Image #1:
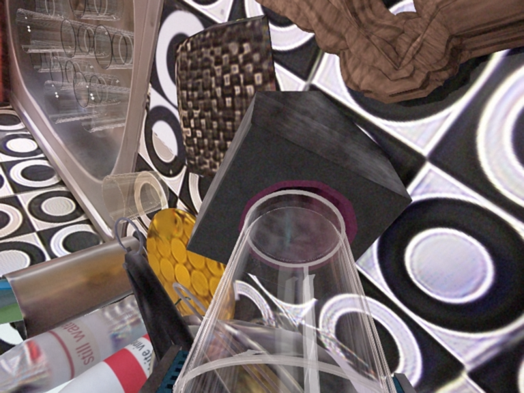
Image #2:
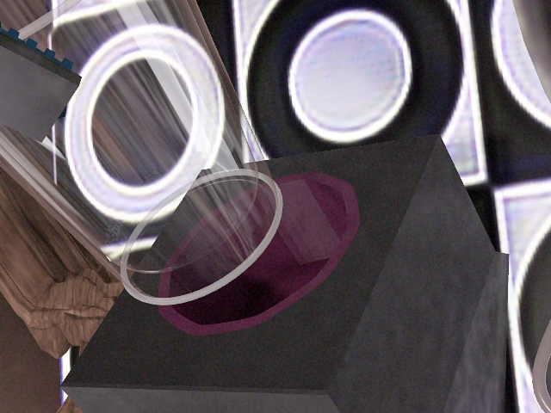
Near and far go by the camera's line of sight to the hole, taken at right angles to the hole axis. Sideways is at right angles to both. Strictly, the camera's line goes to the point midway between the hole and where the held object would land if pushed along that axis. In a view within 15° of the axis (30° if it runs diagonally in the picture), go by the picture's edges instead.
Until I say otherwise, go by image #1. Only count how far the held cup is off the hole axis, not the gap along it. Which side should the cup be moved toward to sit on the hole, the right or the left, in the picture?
right
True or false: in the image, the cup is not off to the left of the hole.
False
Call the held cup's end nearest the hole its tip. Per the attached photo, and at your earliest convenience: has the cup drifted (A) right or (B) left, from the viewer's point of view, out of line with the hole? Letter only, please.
B
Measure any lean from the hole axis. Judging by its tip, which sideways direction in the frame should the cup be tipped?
Left
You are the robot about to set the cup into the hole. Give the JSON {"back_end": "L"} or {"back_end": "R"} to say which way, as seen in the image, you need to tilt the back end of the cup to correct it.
{"back_end": "R"}
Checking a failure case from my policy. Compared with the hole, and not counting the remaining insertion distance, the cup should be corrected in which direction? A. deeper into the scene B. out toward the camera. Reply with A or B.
A
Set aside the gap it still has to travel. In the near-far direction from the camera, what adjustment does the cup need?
Move it farther from the camera.
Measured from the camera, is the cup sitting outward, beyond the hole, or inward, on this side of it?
Inward
